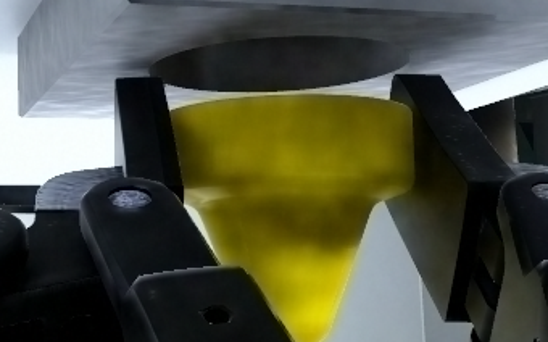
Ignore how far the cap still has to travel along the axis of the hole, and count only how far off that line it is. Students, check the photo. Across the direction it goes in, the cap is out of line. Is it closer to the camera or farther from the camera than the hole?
Closer
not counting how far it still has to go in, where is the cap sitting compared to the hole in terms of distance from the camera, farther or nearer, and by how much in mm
nearer, 2.0 mm
